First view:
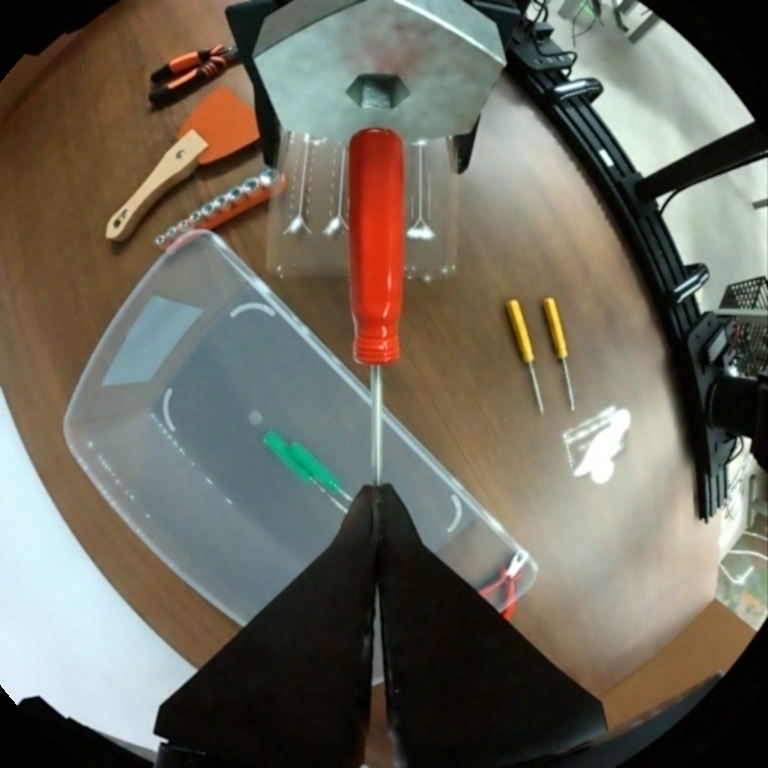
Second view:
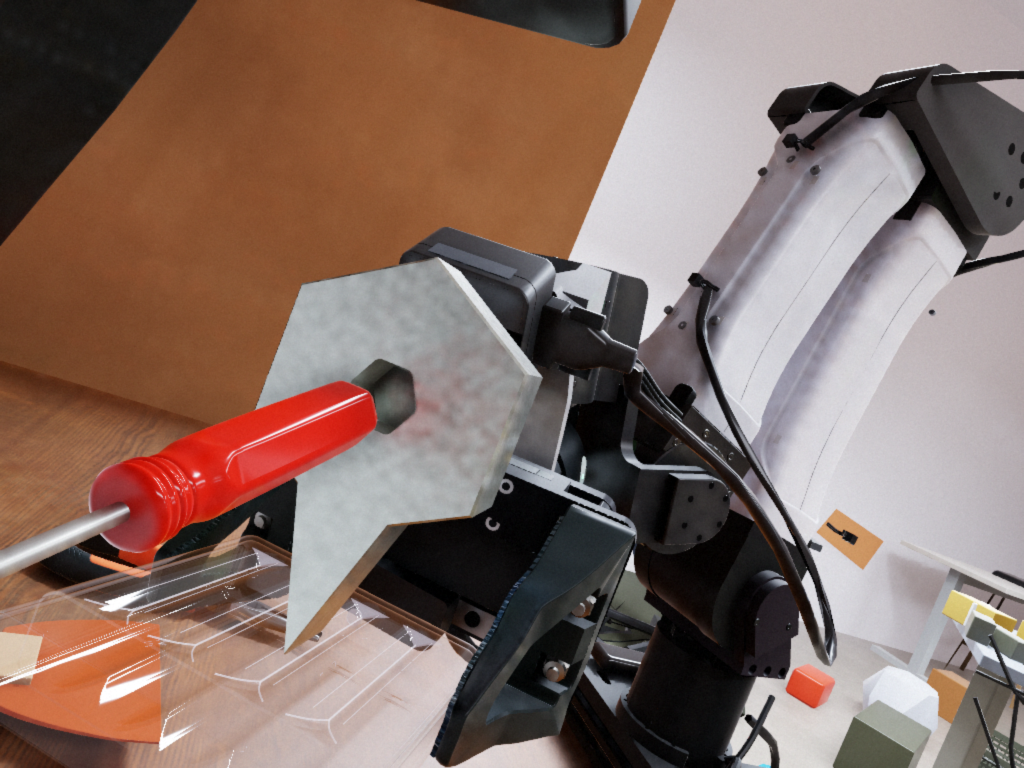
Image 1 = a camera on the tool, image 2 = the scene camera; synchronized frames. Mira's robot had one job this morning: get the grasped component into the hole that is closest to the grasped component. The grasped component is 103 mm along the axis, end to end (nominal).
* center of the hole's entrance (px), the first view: (377, 92)
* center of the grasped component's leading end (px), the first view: (376, 131)
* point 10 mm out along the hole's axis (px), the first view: (377, 123)
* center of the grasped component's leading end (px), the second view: (354, 409)
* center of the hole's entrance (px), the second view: (382, 396)
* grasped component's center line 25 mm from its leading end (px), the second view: (270, 446)
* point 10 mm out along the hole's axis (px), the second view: (360, 395)
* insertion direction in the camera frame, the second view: [0.22, 0.03, 0.98]
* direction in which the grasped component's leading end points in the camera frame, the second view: [0.28, -0.18, 0.94]
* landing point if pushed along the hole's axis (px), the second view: (377, 409)
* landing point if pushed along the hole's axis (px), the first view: (377, 99)
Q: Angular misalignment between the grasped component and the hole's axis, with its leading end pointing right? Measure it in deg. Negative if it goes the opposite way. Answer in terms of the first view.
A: -1
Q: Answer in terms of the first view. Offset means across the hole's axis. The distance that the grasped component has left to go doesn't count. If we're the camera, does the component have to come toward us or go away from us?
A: toward us
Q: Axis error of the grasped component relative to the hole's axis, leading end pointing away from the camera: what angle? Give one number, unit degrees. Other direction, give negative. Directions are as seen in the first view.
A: -13
